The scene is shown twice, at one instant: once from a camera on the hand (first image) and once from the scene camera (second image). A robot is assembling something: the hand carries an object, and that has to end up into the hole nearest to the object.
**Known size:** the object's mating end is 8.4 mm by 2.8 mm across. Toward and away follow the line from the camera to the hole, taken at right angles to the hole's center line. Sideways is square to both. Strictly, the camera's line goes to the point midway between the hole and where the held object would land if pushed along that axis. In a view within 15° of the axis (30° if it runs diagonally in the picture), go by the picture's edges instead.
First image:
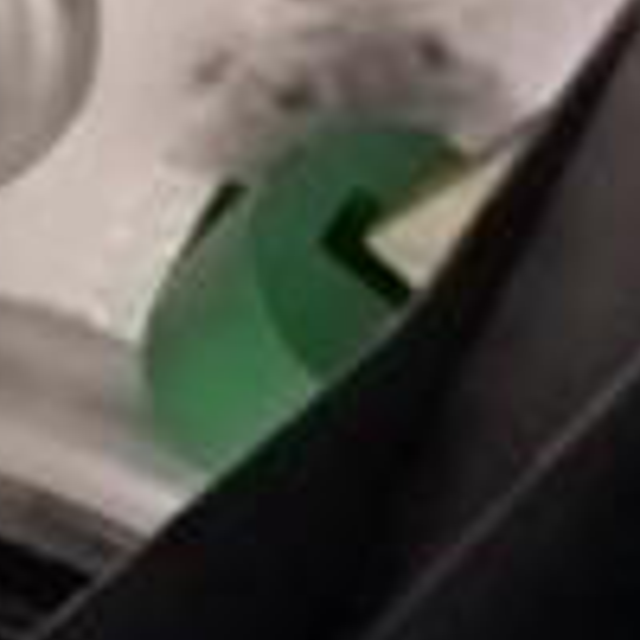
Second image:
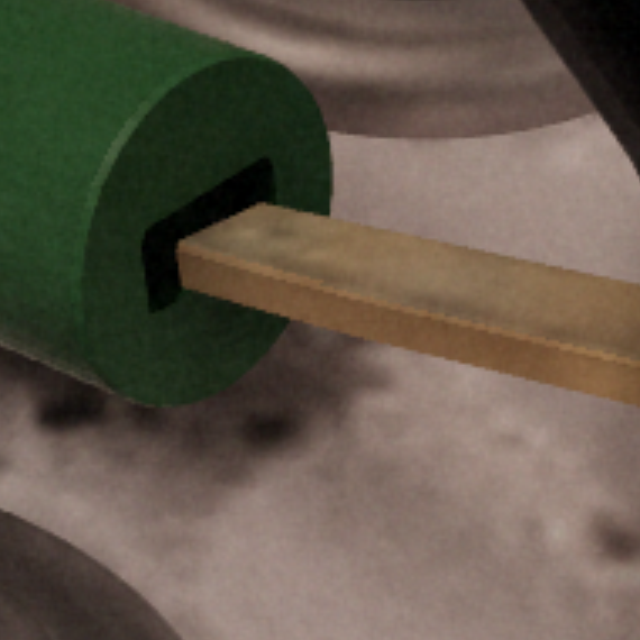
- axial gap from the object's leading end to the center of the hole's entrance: 0.14 cm
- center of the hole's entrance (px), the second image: [211, 233]
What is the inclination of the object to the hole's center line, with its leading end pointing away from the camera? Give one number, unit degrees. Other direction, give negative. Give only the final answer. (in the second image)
6
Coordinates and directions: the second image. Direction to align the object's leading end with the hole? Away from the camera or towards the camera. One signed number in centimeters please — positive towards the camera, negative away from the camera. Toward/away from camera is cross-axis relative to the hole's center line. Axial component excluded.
-0.03
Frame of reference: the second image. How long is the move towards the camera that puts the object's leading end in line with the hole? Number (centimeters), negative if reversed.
-0.03
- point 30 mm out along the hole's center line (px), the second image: [616, 393]
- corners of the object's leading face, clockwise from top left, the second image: [173, 242], [267, 200], [272, 243], [180, 287]
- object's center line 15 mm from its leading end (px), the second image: [412, 288]
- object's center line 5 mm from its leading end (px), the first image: [442, 247]
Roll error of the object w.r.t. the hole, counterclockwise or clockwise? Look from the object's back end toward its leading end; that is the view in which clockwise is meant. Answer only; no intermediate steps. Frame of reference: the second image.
clockwise
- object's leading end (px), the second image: [224, 243]
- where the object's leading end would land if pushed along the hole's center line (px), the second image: [207, 236]
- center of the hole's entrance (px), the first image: [401, 265]
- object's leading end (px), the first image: [413, 262]
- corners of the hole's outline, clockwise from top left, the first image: [357, 184], [483, 285], [445, 348], [315, 244]
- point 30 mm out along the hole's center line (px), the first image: [638, 87]
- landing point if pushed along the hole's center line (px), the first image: [405, 268]
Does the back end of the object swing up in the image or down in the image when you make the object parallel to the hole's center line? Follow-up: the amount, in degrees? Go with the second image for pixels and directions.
6° down
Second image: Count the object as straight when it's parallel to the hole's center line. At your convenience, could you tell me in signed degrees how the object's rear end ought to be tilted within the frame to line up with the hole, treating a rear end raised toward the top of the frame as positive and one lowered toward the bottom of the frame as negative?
-6°
